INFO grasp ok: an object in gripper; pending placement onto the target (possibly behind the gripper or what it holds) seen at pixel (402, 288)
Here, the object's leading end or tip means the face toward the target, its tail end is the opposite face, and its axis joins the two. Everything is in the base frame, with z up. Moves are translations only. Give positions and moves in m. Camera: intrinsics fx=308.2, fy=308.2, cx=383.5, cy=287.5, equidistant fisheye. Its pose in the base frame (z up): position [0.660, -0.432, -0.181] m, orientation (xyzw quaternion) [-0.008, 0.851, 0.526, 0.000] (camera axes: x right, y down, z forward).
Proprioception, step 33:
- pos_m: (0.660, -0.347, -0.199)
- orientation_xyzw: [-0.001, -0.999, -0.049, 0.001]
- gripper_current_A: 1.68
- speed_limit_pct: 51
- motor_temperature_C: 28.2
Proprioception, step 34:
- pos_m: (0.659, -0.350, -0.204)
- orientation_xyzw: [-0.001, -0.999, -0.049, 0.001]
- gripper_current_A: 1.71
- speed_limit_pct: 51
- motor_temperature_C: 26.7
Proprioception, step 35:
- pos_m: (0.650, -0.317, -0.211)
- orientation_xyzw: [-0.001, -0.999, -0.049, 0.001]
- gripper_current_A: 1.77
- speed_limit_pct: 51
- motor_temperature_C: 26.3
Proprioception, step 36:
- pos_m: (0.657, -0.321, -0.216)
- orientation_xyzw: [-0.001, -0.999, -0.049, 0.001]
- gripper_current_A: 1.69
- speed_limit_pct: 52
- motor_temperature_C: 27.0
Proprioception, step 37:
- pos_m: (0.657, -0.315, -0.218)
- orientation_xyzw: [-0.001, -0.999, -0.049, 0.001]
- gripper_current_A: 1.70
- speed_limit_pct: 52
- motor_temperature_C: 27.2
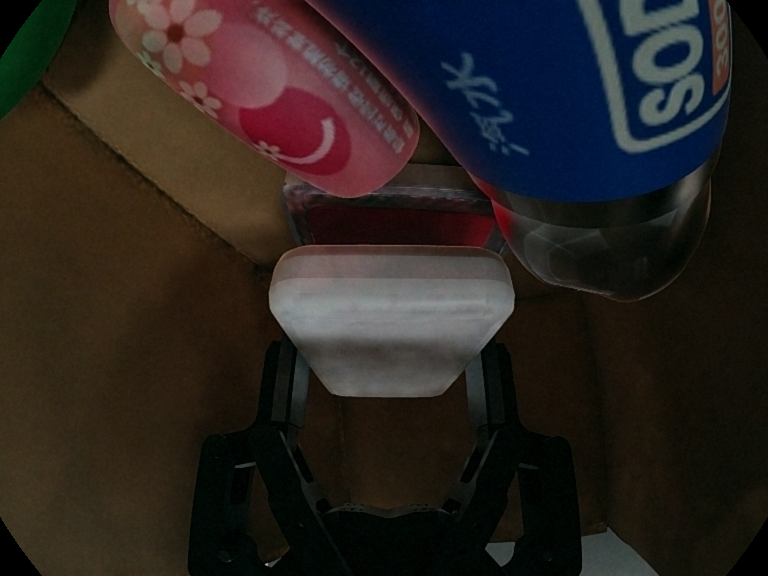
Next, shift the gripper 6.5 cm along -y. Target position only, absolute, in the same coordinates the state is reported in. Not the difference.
(0.657, -0.380, -0.218)
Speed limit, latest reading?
52%
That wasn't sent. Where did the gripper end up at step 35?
(0.650, -0.317, -0.211)
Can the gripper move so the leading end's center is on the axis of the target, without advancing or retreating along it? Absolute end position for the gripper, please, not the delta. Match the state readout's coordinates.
(0.650, -0.303, -0.218)
